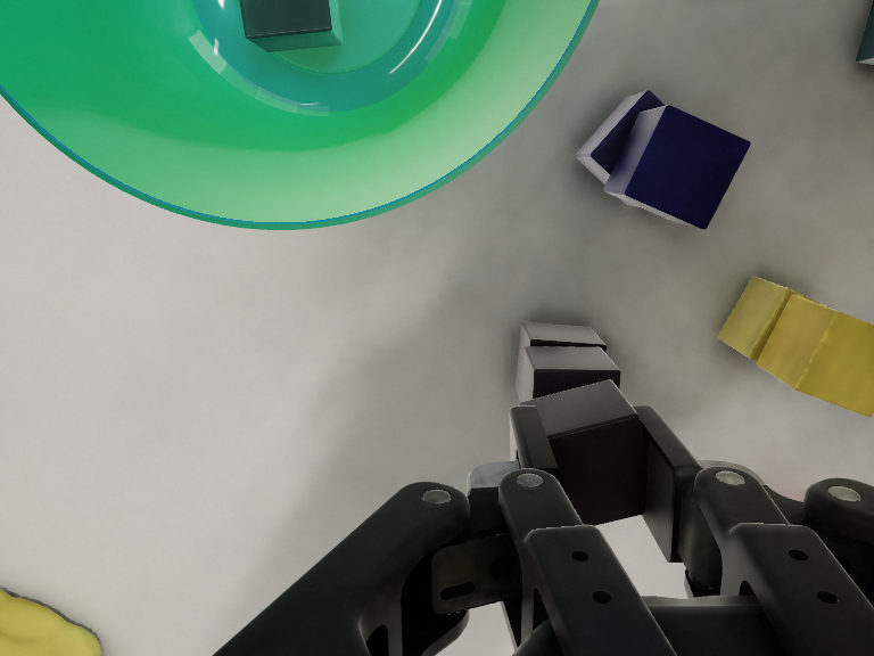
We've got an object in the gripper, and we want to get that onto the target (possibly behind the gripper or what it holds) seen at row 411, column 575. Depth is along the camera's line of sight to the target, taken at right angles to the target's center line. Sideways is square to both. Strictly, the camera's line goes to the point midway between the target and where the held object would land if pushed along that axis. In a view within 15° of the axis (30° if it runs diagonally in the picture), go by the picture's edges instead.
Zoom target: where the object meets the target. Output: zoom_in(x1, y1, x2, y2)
zoom_in(440, 330, 640, 530)
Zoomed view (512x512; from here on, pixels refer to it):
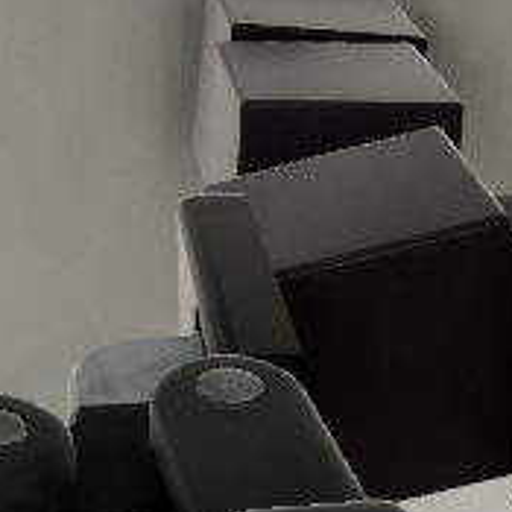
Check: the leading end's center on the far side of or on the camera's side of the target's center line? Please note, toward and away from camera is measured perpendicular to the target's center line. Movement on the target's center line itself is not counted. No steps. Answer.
camera's side
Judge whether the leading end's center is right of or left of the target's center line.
left
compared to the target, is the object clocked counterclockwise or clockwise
counterclockwise
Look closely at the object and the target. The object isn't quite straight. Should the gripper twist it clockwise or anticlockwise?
clockwise
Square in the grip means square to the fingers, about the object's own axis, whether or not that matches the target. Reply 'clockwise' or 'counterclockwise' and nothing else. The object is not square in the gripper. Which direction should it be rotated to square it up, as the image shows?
clockwise
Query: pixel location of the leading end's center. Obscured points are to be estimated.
(345, 263)
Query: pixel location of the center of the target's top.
(347, 208)
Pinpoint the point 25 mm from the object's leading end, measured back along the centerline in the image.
(399, 374)
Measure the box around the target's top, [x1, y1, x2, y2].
[230, 100, 468, 311]
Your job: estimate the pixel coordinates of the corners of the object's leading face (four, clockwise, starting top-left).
(199, 183), (439, 122), (488, 341), (256, 398)
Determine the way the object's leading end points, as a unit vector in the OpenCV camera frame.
[0.01, -0.24, 0.97]
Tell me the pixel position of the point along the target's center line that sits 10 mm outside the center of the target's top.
(365, 242)
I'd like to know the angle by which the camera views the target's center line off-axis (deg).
25°
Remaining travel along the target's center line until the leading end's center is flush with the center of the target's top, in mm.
16.9 mm
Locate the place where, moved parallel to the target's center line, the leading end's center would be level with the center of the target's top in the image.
(317, 203)
